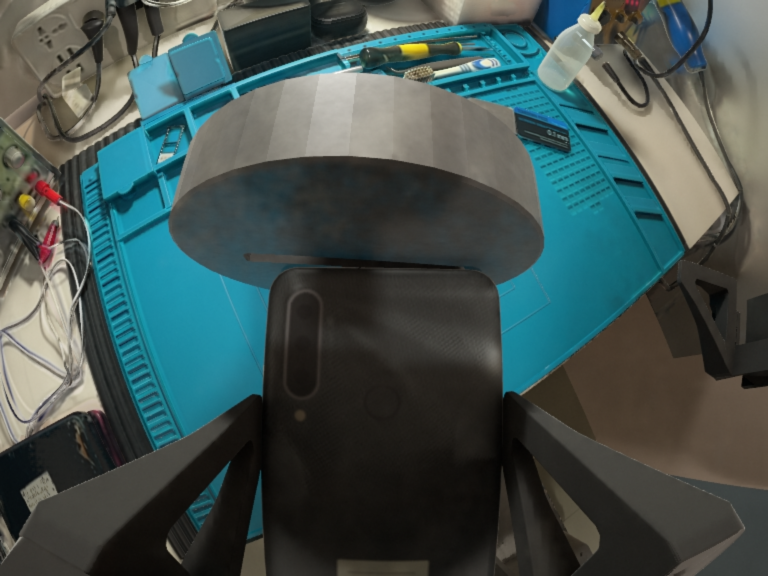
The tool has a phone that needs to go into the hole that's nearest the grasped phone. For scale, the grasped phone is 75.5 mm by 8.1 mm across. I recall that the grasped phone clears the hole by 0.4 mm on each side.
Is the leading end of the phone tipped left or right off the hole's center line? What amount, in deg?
1° left
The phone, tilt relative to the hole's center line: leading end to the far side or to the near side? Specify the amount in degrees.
1° to the far side
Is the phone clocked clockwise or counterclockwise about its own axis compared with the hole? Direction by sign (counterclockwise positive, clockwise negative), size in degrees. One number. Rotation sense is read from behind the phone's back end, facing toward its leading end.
7
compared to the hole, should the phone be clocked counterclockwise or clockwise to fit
clockwise
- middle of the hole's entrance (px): [354, 263]
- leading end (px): [384, 269]
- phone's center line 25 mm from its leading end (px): [383, 345]
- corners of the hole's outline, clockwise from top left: [240, 252], [467, 267], [459, 274], [247, 261]
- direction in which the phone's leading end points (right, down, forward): [0.02, -0.96, 0.26]
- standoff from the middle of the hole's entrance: 3 mm
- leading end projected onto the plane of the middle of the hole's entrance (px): [384, 261]
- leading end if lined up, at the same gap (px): [354, 270]
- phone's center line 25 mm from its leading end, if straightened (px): [382, 346]
